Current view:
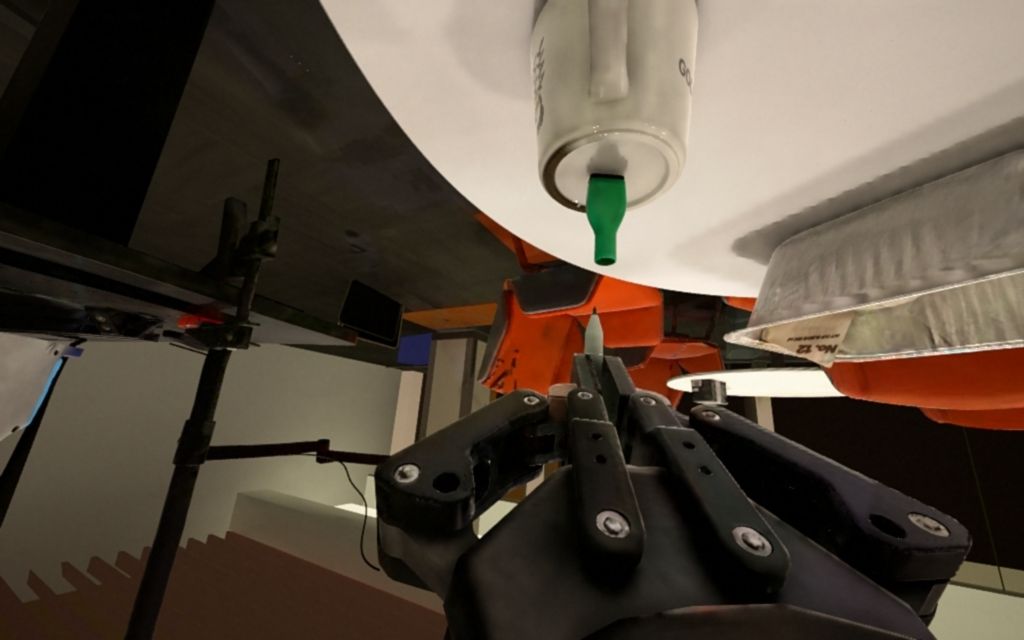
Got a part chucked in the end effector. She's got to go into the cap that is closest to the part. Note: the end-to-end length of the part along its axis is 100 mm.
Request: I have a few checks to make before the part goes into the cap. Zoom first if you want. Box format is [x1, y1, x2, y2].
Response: [510, 250, 650, 390]
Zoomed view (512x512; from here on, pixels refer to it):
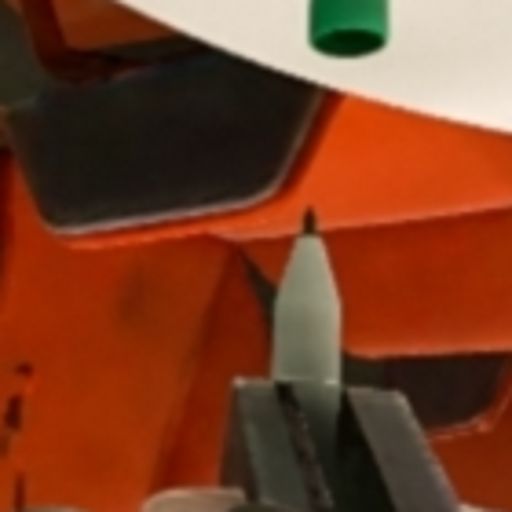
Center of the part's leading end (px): (310, 203)
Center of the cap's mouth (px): (348, 43)
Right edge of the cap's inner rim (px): (384, 42)
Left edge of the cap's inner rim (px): (313, 44)
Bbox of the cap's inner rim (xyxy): [313, 28, 384, 57]
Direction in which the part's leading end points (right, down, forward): [0.09, -0.96, 0.26]
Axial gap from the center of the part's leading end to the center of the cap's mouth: 22.0 mm
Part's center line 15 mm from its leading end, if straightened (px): (308, 312)
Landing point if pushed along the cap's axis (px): (312, 51)
